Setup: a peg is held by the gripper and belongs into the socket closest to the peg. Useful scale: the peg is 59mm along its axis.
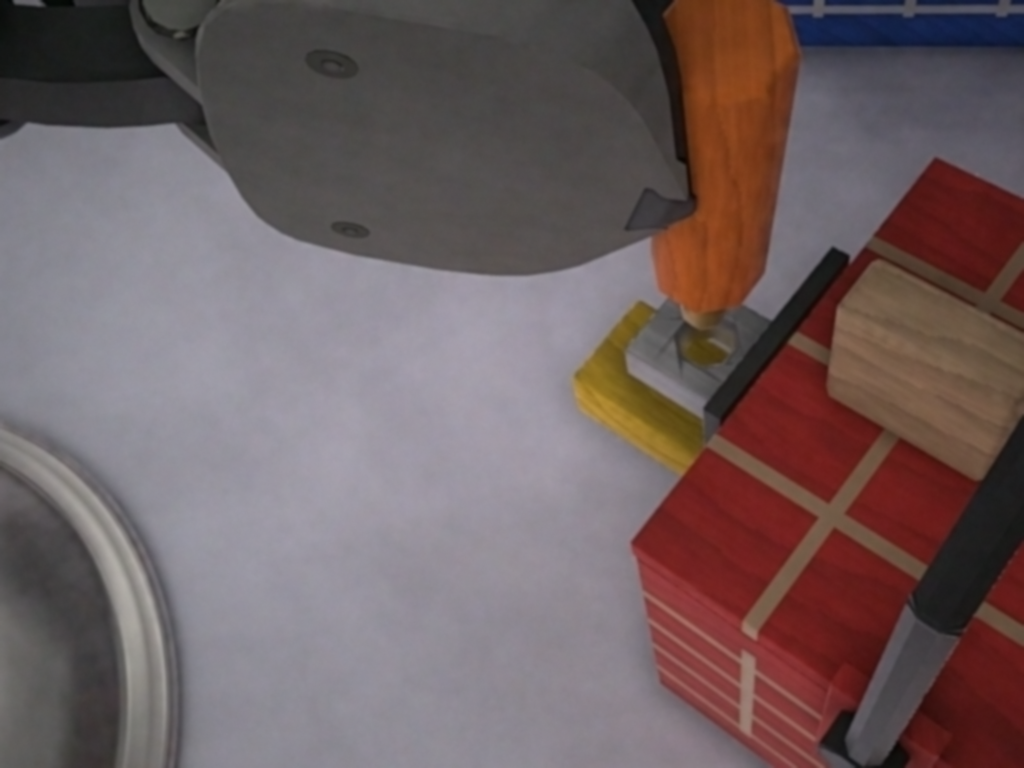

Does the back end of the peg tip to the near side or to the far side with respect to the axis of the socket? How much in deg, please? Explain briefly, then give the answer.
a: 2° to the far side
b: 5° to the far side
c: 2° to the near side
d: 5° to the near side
If it were straight, the peg would be seen about 31° from end-on
It's seen about 26° from end-on
Its back end leans 31 - 26 = 5° to the near side, so its leading end points to the far side
So: d

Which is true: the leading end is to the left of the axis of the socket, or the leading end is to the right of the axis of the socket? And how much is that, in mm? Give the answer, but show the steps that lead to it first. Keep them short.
Leading end at (703,319), socket at (706,340)
Gap along the axis ≈ 11.8 mm
Pushed straight in, it lands at (704,362)
Its miss has a component of 2.6 px left
Scale that way ≈ 7.08 px/mm
Offset = 2.6 / 7.08 = 0.4 mm
So: 0.4 mm left

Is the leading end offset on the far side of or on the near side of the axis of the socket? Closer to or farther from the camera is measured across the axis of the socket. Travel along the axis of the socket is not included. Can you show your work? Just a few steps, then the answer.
Leading end at (703,319), socket at (706,340)
Gap along the axis ≈ 11.8 mm
Pushed straight in, it lands at (704,362)
Its miss has a component of 22.1 px to the near side
Scale that way ≈ 6.07 px/mm
Offset = 22.1 / 6.07 = 3.6 mm
So: Near side

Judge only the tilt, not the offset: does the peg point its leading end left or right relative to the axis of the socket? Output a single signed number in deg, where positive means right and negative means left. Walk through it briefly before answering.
Leading end at (703,319)
50 mm back along its center line: (719,96)
If it were straight, that would be at (693,57)
The difference has a component of 25.0 px right
At about 10.37 px/mm, that's 25.0 / 10.37 = 2.4 mm
Its back end leans asin(2.4 / 50) = 3° that way, so its leading end points left
So: -3

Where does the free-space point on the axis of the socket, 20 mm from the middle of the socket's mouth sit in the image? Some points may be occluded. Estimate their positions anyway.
(704,262)

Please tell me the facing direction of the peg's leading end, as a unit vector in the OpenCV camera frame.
[0.11, 0.38, 0.92]

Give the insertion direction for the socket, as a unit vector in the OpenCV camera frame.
[0.15, 0.47, 0.87]
